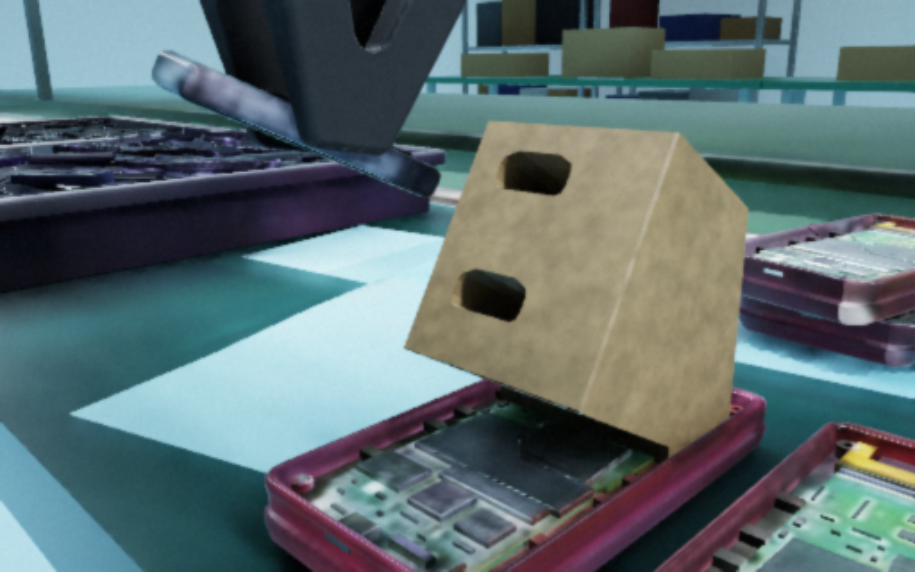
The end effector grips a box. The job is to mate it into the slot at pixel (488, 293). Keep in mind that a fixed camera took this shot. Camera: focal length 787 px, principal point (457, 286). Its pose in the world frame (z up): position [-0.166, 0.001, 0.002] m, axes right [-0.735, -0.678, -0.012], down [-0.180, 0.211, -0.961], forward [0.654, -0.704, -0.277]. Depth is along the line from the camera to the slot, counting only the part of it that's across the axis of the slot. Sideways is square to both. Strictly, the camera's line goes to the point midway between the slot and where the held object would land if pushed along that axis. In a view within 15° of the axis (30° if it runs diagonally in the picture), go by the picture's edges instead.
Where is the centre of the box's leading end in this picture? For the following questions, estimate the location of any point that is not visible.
(416, 176)

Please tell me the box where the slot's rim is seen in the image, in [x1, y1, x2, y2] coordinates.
[451, 268, 525, 321]

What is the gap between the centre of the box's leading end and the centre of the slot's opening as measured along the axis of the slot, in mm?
28 mm

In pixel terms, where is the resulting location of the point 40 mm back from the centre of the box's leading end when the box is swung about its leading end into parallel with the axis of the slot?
(231, 60)

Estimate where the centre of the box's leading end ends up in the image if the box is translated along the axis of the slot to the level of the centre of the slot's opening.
(507, 233)

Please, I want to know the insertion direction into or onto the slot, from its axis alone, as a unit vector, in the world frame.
[-0.03, -0.86, -0.50]

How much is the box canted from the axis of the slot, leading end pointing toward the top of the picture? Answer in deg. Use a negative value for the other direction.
+7

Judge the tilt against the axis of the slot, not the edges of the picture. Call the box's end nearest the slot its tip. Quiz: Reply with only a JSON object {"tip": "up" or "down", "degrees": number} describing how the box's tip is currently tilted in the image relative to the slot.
{"tip": "up", "degrees": 7}

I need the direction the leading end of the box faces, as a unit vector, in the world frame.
[-0.15, -0.90, -0.41]

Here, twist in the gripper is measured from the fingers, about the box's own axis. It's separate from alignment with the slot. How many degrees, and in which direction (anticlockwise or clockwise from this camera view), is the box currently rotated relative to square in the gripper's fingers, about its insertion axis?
13°, clockwise

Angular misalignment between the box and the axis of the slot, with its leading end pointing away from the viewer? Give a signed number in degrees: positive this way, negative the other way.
-5

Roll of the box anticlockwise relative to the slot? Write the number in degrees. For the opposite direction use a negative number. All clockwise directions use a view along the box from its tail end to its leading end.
-12

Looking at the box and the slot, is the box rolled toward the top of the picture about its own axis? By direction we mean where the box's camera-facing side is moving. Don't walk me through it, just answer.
no

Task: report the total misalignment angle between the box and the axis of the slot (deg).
9 degrees
